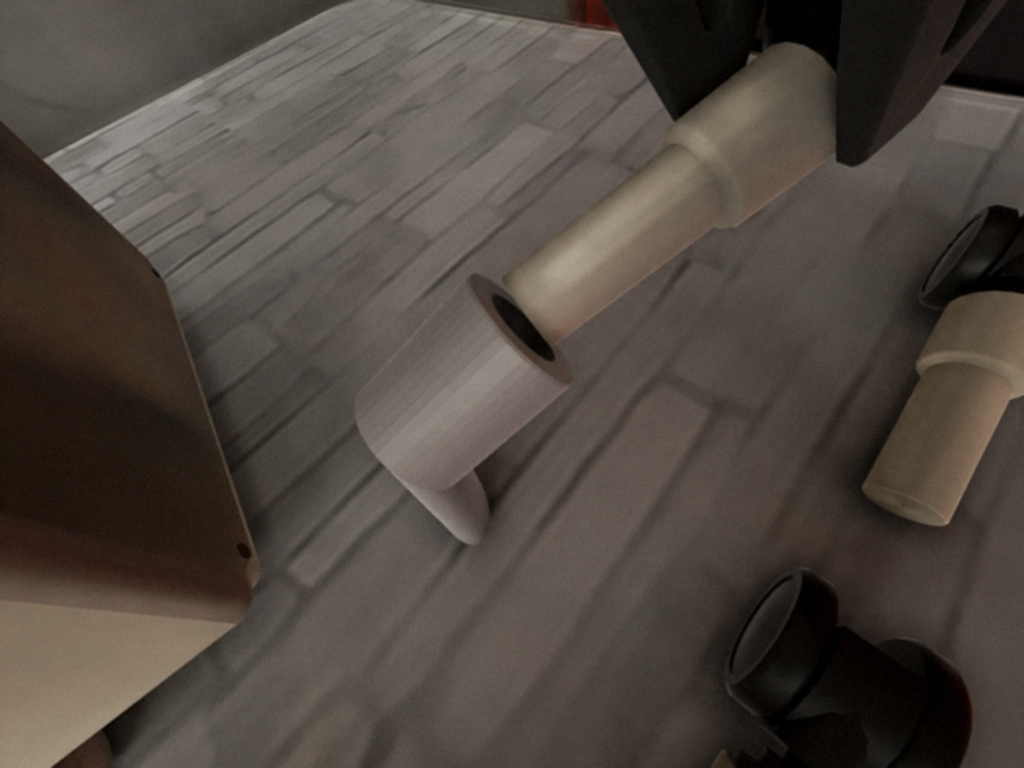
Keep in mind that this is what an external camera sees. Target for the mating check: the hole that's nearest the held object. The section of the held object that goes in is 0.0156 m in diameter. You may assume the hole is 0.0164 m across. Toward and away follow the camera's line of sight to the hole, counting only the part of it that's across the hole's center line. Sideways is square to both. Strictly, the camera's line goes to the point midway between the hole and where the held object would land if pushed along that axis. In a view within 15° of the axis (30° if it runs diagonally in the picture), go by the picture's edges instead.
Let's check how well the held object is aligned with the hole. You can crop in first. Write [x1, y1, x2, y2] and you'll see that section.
[290, 0, 810, 520]
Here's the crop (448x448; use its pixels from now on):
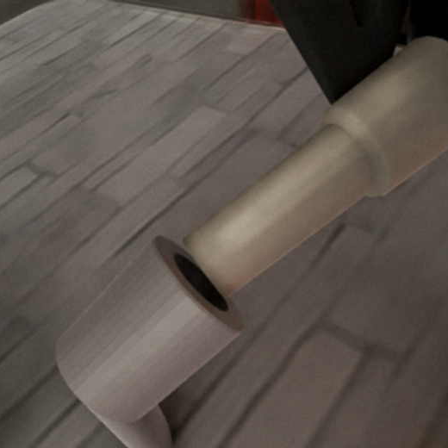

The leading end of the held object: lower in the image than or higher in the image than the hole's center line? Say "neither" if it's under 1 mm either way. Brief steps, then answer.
Leading end at (203, 269), hole at (201, 282)
Gap along the axis ≈ 1.7 mm
Pushed straight in, it lands at (197, 275)
Its miss has a component of 7.9 px toward the top of the picture
Scale that way ≈ 4.7 px/mm
Offset = 7.9 / 4.7 = 1.7 mm
Answer: Higher

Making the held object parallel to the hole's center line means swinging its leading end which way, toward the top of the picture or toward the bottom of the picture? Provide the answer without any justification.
Down

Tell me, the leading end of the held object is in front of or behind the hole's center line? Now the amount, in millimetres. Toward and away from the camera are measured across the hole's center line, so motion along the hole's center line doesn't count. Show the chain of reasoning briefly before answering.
Leading end at (203, 269), hole at (201, 282)
Gap along the axis ≈ 1.7 mm
Pushed straight in, it lands at (197, 275)
Its miss has a component of 1.9 px away from the viewer
Scale that way ≈ 1.02 px/mm
Offset = 1.9 / 1.02 = 1.9 mm
Answer: Behind, 1.9 mm

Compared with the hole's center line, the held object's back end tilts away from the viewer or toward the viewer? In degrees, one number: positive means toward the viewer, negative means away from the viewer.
-9

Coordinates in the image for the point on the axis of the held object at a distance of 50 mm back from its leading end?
(410, 111)

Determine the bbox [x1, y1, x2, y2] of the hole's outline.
[173, 253, 228, 311]

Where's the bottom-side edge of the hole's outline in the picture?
(228, 310)
